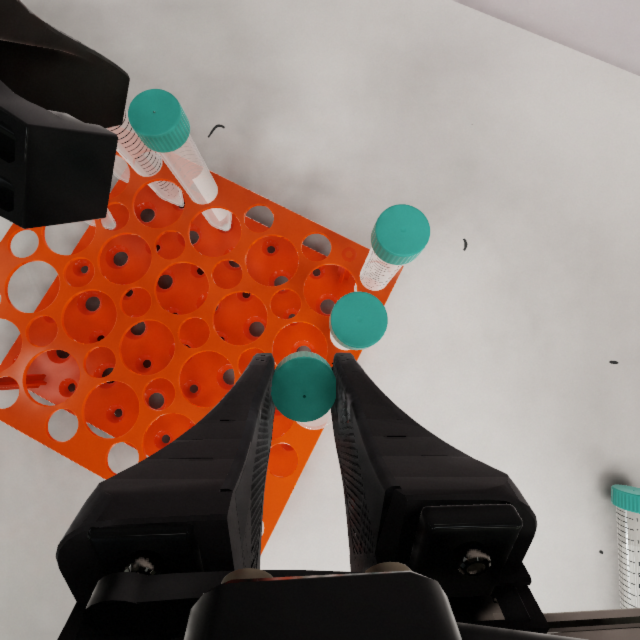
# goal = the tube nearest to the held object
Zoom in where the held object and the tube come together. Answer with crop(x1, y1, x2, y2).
crop(210, 300, 360, 450)
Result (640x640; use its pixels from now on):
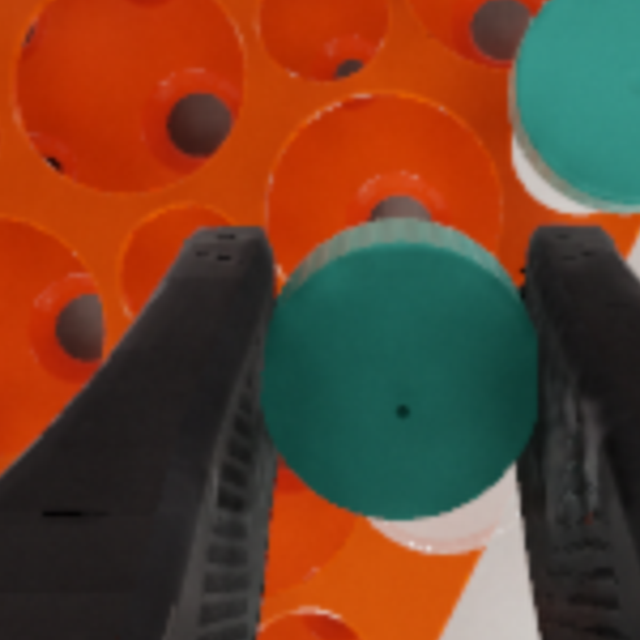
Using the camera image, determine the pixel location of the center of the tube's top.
[443, 450]
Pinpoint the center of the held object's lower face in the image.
[399, 350]
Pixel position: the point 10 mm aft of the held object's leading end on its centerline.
[402, 382]
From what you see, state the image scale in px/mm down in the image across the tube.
12.4
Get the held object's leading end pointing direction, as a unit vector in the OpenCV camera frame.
[-0.07, -0.06, 1.00]
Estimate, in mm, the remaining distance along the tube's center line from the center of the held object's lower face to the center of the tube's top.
Hard to tell when looking along the axis: probably 0 to 8 mm. A look from the side would help.
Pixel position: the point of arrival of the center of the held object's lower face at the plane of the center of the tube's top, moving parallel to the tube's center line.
[401, 348]
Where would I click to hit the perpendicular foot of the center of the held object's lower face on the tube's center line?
[443, 456]
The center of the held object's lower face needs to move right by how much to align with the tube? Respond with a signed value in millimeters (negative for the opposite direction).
3.5
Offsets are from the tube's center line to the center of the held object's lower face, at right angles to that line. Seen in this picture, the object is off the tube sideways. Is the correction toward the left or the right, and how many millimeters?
Toward the right, 3.5 mm
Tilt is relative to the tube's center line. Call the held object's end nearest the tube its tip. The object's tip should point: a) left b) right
b
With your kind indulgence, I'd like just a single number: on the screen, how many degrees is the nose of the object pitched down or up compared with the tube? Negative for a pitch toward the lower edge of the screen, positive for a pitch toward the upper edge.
+11°
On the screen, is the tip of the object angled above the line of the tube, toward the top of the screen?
Yes
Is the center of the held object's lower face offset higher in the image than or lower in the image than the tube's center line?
Higher
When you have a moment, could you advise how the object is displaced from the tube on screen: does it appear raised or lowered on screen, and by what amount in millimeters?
Raised, 8.3 mm
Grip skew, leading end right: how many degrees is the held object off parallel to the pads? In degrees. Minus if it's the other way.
0
